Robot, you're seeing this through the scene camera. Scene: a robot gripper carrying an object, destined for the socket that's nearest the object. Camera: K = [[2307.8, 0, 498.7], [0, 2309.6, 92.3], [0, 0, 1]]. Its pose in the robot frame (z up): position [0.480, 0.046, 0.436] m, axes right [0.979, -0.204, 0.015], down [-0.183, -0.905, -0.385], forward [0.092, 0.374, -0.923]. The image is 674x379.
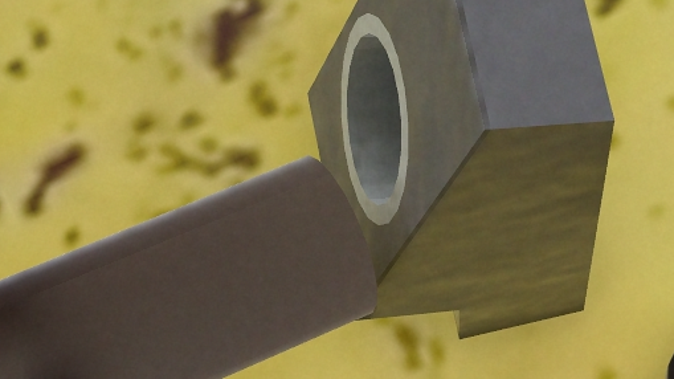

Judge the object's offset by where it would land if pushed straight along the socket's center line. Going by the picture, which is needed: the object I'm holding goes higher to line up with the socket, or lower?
higher
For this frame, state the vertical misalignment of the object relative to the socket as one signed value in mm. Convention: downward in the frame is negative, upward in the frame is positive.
-19.8 mm
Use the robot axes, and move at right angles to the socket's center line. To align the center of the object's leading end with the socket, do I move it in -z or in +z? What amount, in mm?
5.8 mm +z
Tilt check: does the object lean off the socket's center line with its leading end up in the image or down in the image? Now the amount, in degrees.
17.2° up
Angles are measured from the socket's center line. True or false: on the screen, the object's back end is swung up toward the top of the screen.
False
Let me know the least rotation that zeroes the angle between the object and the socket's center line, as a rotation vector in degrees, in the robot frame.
[-5, 6, -15]
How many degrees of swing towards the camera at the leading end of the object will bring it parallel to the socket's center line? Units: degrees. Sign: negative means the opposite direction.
0.7
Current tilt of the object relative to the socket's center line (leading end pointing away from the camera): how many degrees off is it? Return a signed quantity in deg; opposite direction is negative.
0.7
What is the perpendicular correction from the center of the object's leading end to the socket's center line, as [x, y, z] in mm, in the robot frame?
[1.8, 18.9, 5.8]
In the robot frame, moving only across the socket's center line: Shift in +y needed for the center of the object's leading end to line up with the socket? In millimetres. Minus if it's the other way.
18.9
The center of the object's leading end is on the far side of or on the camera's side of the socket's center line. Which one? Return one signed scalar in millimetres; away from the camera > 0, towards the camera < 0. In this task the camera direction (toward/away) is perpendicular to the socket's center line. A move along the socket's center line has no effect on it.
-1.3
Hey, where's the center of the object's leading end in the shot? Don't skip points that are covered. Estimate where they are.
(336, 235)
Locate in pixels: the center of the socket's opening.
(373, 119)
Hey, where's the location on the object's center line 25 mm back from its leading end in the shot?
(207, 289)
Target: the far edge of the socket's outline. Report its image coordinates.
(347, 123)
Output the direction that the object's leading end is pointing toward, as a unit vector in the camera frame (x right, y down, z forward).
[0.86, -0.35, 0.37]
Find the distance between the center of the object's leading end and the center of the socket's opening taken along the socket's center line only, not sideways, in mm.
8.7
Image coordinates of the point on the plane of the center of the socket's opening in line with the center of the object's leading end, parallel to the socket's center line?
(384, 230)
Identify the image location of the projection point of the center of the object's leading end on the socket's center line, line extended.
(326, 122)
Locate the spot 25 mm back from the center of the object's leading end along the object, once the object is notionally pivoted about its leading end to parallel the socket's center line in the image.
(197, 247)
